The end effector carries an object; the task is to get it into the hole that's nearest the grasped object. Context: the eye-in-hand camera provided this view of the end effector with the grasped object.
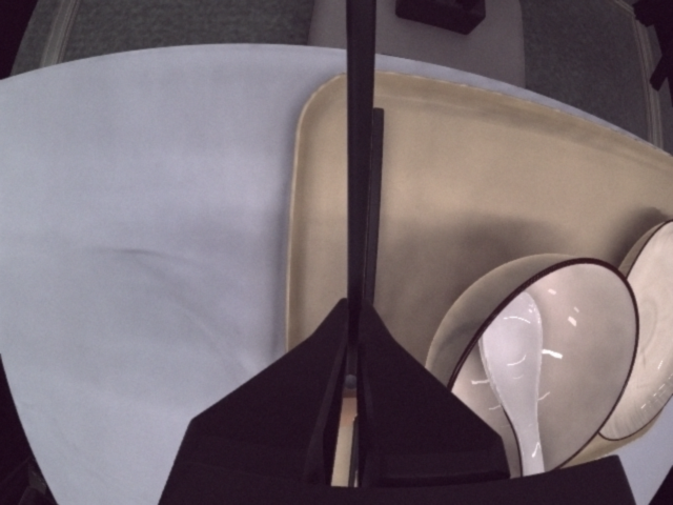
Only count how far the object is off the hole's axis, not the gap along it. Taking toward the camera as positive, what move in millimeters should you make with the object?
2.8 mm
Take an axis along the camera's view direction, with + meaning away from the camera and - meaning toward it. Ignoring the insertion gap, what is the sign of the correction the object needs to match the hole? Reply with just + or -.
-
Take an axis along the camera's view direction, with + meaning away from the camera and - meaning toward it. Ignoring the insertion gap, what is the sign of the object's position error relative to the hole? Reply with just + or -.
+
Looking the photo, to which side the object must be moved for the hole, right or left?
Right
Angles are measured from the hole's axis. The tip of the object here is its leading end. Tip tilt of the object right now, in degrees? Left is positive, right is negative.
-7°
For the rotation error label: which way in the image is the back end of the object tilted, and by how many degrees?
Left, 7°
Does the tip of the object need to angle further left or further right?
Further left
